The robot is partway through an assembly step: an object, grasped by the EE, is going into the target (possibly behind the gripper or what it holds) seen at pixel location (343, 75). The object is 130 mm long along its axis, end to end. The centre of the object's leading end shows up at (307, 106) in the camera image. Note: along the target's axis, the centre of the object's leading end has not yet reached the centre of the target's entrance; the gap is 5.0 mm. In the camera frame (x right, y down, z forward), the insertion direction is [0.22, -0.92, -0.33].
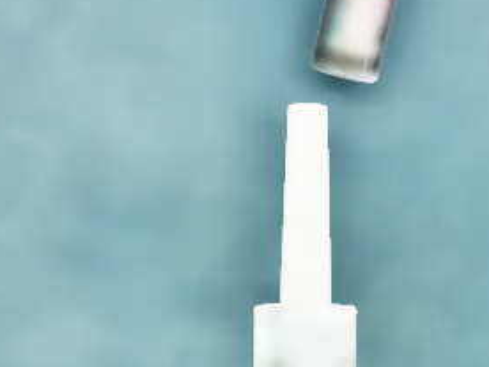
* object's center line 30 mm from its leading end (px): (305, 301)
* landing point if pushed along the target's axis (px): (314, 73)

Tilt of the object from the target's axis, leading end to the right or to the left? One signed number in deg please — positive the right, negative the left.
-12.0

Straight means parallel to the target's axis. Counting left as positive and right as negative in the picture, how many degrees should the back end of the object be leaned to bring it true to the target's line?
12.0°
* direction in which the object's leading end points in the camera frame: [0.01, -1.00, -0.07]
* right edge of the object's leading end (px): (327, 106)

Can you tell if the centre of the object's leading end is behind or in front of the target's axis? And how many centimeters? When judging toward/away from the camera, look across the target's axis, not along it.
Unclear from this view: somewhere between 1.70 cm in front and 0.30 cm in front. I'd look again from closer, or from another side.

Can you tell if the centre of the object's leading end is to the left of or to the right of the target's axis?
left

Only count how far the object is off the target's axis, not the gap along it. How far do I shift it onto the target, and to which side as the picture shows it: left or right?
4.4 mm to the right
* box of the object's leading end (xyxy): [288, 103, 327, 109]
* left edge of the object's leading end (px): (287, 105)

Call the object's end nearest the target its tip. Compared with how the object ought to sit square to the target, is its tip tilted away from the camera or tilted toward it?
Away from the camera

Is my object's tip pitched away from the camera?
Yes.
